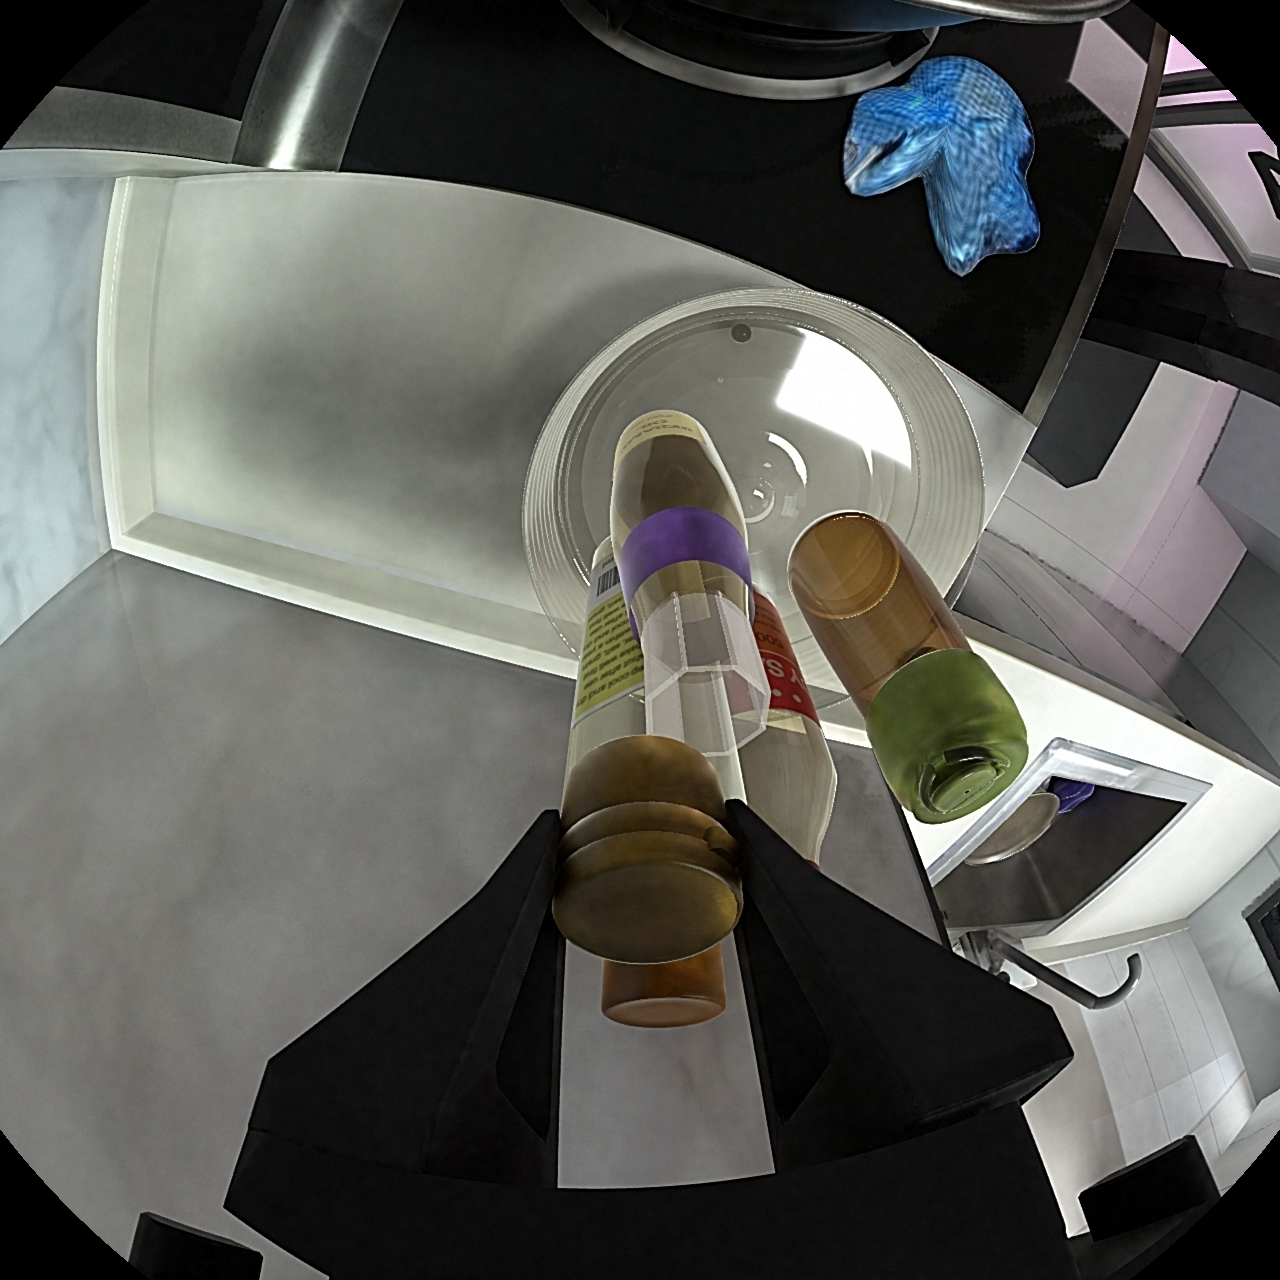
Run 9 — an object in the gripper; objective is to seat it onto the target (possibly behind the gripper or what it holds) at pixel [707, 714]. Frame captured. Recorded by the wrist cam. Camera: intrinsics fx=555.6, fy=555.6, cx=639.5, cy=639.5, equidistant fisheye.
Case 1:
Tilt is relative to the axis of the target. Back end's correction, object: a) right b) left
b
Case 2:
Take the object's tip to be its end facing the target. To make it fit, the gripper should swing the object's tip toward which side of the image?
Right
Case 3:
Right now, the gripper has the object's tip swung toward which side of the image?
Left
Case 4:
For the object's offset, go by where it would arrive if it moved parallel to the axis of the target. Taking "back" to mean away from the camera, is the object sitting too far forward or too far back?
too far back
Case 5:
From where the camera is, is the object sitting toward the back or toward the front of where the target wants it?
back
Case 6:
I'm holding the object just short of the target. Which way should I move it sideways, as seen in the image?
Right.
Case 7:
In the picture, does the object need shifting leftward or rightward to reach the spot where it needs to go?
It needs shifting rightward.
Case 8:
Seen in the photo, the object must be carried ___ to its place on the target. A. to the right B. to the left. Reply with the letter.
A
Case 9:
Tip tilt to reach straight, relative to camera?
9° toward the camera.
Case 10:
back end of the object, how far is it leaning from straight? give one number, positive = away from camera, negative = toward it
-9°
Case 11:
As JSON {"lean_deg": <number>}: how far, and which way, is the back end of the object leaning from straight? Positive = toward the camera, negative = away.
{"lean_deg": 9}
